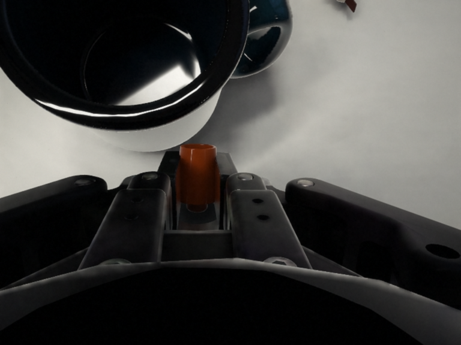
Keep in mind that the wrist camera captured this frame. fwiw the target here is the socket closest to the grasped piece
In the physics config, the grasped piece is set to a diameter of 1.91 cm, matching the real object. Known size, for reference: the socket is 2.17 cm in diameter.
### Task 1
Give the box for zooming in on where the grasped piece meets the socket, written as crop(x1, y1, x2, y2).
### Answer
crop(140, 130, 280, 270)
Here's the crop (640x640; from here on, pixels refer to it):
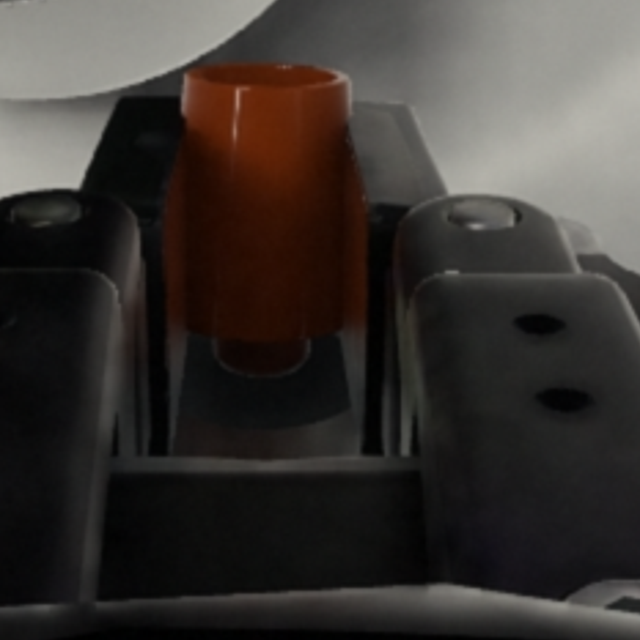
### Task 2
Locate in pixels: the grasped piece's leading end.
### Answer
(261, 365)
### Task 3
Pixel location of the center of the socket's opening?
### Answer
(260, 371)
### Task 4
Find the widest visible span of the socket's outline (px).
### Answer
222 px
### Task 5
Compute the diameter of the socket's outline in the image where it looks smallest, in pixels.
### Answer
109 px
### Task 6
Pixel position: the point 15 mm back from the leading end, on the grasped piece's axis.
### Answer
(264, 215)
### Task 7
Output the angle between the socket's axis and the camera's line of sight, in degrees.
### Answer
60°
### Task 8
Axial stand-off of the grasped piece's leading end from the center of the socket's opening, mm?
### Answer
2 mm
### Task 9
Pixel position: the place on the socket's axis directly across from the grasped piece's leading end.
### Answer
(261, 357)
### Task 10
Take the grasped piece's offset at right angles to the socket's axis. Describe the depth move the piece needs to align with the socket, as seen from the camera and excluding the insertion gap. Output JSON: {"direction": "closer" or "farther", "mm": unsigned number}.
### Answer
{"direction": "farther", "mm": 2}
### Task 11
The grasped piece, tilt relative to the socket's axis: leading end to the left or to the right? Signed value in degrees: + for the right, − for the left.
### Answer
1
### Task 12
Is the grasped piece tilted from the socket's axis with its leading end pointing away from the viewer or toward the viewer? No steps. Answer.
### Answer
Toward
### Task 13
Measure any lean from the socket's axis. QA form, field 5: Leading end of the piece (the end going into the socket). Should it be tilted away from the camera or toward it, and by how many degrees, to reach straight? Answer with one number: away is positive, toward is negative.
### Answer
10°
